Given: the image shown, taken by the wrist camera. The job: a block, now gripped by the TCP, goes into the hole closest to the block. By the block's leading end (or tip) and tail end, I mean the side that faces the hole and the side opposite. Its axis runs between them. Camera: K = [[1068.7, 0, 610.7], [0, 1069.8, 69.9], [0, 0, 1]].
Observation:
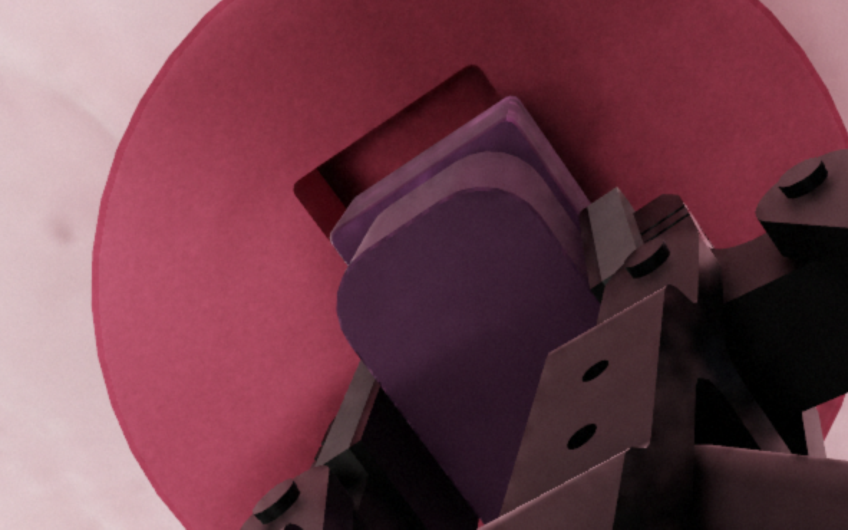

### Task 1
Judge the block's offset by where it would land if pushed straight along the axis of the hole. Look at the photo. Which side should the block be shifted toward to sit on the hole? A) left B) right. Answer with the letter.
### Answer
A

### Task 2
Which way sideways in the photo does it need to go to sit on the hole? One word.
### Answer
left

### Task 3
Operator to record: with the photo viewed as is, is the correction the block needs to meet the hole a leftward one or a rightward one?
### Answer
Leftward

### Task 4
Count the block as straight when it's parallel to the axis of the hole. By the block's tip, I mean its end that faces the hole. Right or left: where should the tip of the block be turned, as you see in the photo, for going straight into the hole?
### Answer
left

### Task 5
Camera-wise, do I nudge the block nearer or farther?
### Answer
nearer

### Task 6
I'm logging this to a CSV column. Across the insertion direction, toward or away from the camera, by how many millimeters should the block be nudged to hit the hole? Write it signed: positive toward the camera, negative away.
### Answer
3
